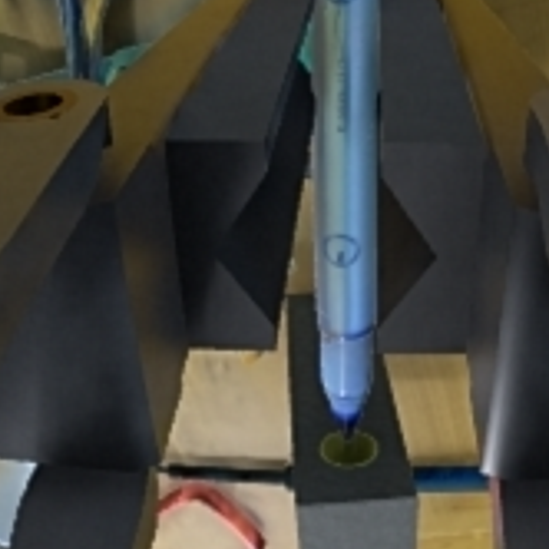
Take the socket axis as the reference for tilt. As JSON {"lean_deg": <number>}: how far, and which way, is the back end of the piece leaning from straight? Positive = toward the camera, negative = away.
{"lean_deg": 5}
